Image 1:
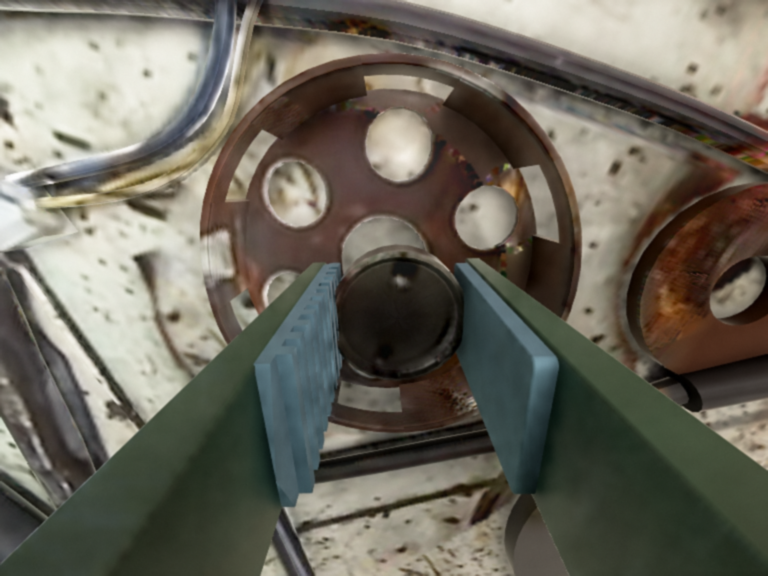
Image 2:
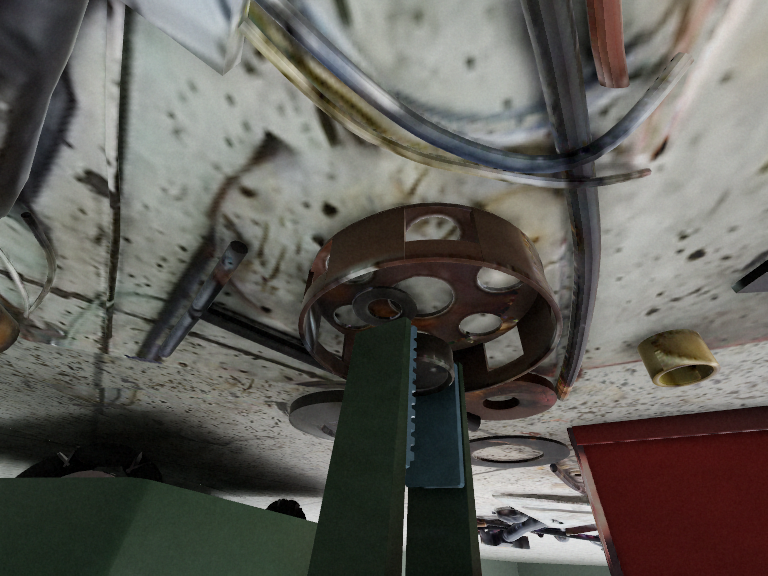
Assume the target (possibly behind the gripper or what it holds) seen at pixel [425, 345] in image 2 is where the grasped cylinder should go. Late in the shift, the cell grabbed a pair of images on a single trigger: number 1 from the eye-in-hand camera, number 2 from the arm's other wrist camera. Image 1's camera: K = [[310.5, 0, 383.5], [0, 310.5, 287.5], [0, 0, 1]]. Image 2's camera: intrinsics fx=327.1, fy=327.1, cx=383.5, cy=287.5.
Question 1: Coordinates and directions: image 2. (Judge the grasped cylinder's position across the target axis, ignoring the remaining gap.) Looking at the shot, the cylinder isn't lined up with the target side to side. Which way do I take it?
Right
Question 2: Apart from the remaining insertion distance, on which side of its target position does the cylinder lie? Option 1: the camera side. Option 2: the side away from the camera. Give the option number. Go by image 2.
2
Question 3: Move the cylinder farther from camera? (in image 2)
No
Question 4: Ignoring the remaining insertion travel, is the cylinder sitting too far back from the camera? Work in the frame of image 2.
Yes.
